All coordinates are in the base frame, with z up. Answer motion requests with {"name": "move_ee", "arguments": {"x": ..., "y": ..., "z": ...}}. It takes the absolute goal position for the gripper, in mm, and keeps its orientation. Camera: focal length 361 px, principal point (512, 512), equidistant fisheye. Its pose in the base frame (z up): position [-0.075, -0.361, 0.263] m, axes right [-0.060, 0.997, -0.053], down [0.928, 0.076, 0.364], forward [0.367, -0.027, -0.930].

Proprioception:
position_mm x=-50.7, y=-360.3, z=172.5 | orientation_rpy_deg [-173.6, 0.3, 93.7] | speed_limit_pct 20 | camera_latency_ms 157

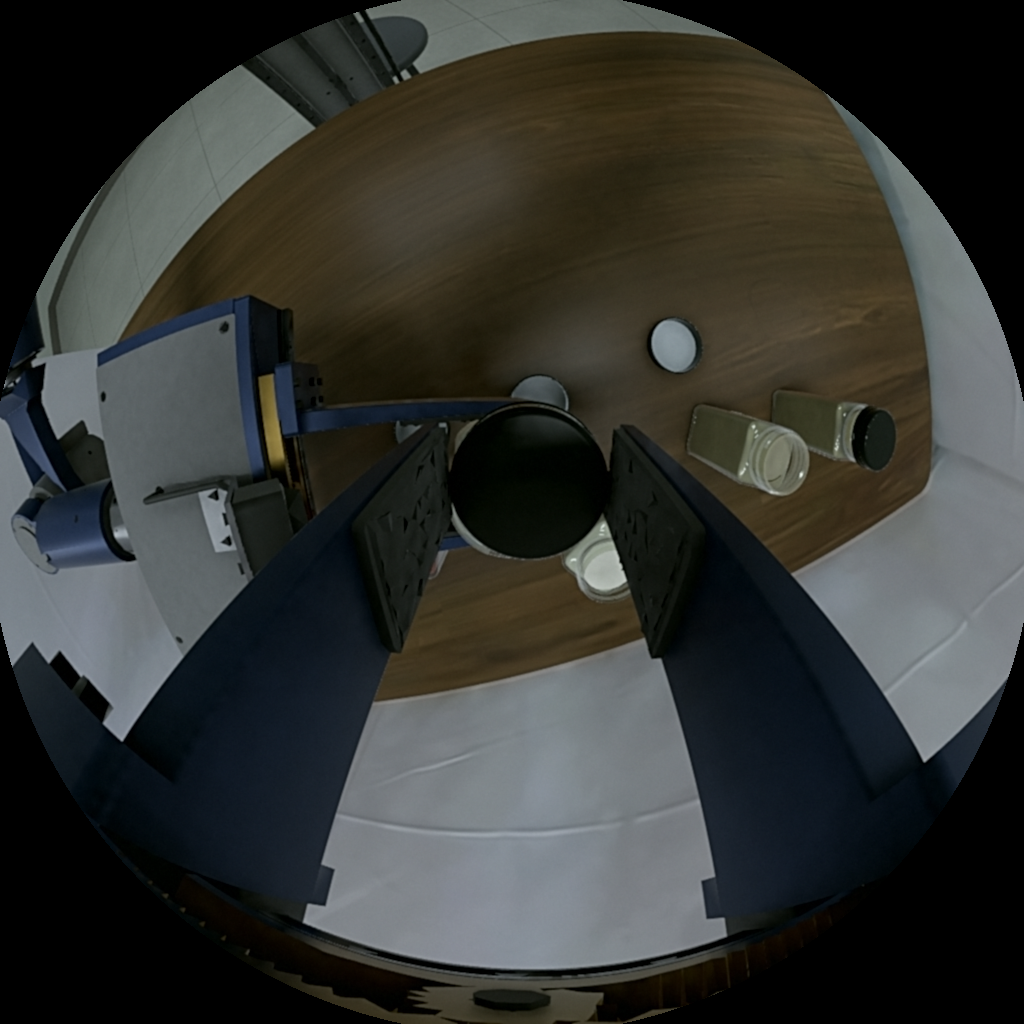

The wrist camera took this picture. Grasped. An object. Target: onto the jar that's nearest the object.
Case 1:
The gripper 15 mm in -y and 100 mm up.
{"name": "move_ee", "arguments": {"x": -50.7, "y": -375.3, "z": 272.5}}
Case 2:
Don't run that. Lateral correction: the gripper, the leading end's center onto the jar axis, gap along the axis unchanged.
{"name": "move_ee", "arguments": {"x": -40.4, "y": -365.9, "z": 172.5}}
